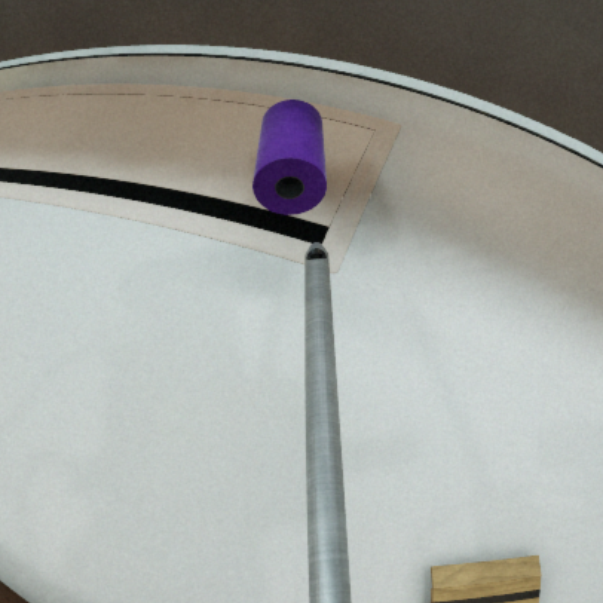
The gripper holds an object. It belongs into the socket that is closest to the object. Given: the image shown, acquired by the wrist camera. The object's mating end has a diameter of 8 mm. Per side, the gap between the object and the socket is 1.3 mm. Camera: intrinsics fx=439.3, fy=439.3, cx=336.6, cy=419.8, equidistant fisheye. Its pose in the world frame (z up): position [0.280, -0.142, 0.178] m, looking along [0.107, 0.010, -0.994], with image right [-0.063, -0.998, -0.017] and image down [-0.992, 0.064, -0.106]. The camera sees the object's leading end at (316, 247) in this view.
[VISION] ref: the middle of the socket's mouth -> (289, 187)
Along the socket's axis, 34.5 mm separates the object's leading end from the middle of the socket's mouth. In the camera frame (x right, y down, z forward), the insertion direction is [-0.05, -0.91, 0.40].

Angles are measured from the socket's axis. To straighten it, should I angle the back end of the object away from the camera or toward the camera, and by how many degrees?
Away from the camera, 11 degrees
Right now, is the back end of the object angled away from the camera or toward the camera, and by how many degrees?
Toward the camera, 11 degrees
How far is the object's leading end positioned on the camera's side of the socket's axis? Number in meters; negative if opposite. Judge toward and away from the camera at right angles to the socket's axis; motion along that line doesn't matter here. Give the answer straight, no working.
-0.0012
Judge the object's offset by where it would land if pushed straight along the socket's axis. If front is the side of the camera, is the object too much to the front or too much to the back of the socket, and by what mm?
Too much to the back, 1.2 mm.
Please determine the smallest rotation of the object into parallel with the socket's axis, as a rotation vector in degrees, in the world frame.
[0, -11, 0]
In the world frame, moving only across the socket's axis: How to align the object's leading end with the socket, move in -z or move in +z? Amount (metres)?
+z, 0.0019 m
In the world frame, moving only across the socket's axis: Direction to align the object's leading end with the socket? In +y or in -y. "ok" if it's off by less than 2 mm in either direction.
+y
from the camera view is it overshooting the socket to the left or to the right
to the right
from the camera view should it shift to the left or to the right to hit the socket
to the left
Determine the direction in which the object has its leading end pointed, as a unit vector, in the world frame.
[0.88, 0.00, -0.48]
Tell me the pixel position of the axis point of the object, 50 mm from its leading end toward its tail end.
(319, 350)
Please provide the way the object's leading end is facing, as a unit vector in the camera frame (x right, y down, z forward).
[-0.05, -0.82, 0.57]
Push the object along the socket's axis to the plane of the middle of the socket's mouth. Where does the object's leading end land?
(314, 189)
